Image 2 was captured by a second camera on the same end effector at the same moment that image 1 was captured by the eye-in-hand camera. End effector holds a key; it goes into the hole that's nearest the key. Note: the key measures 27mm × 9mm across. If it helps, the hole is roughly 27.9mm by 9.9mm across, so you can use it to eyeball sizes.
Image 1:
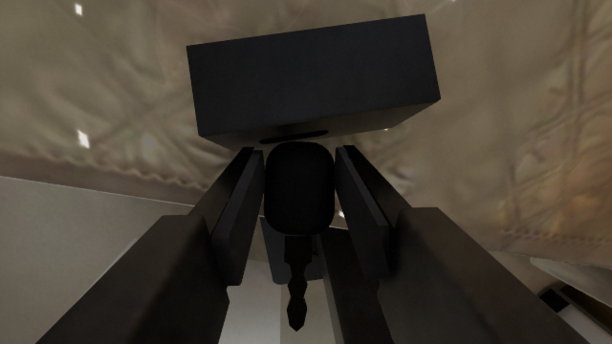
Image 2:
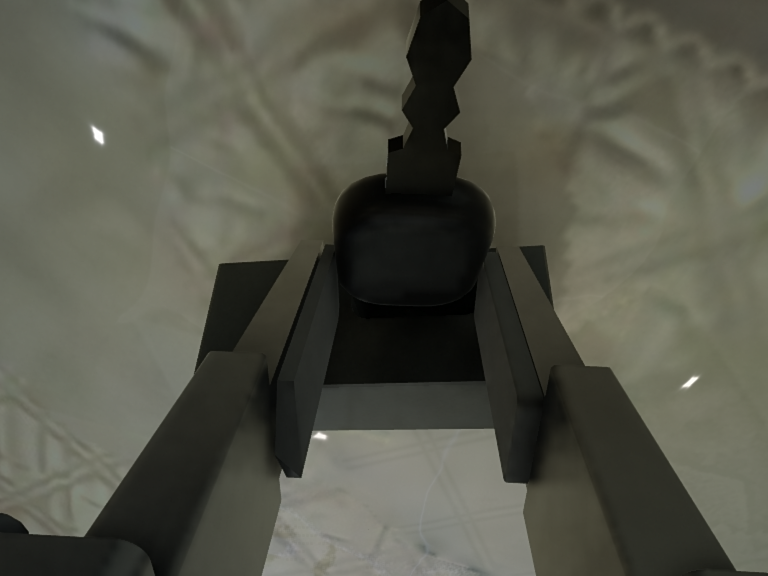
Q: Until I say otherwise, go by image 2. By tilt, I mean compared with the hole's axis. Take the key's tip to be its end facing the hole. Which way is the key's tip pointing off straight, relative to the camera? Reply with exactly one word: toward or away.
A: away
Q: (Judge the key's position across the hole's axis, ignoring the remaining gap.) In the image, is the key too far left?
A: Yes
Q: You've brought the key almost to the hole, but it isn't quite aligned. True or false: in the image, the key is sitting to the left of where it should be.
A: True
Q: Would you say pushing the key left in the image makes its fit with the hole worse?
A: Yes
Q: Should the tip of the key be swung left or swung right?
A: It should be swung right.
